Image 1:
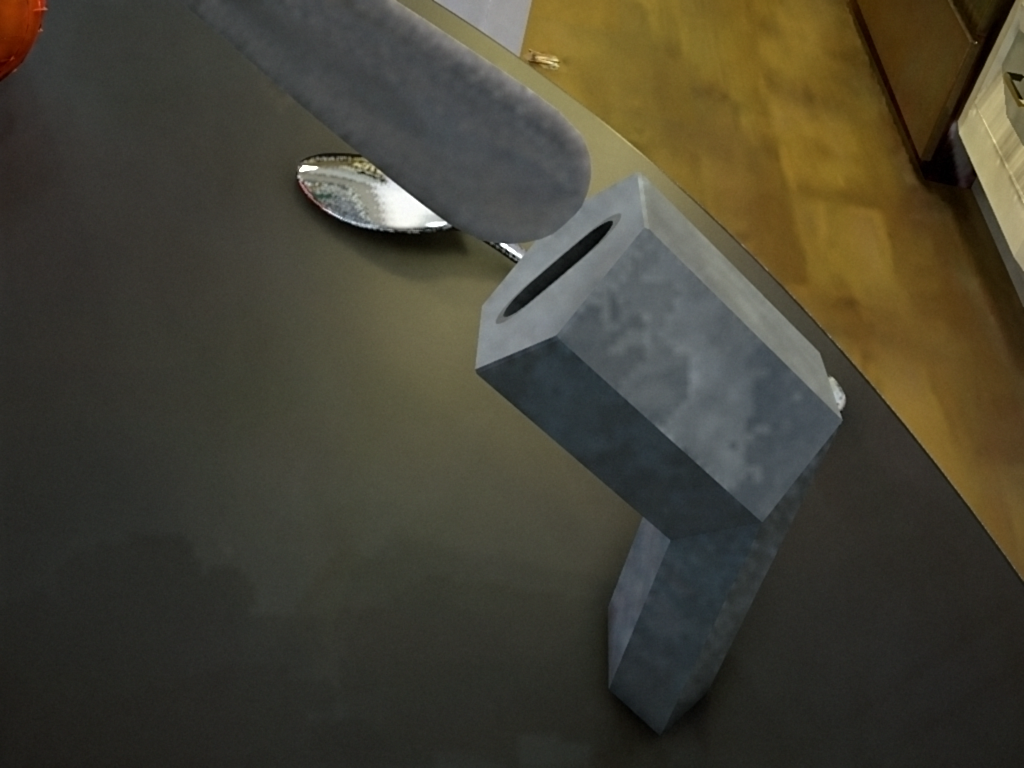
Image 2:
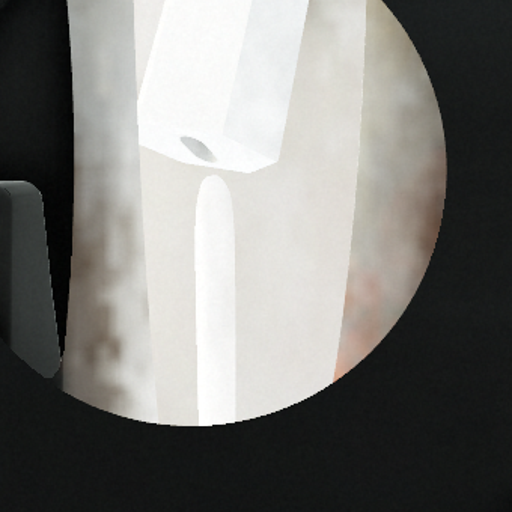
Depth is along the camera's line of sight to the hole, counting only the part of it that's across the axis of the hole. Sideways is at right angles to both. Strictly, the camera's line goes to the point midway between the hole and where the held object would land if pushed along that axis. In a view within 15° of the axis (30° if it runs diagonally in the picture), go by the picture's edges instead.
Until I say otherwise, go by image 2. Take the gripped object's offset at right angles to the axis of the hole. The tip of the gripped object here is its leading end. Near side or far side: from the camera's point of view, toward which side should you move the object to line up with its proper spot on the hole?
Far side
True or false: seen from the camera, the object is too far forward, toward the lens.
True
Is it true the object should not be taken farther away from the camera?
No
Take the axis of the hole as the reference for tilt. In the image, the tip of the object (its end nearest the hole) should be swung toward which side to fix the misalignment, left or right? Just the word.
right
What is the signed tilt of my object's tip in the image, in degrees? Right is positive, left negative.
-13°
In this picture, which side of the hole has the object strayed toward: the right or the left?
It has strayed toward the right.
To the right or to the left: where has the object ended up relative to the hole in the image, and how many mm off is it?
To the right, 4.8 mm
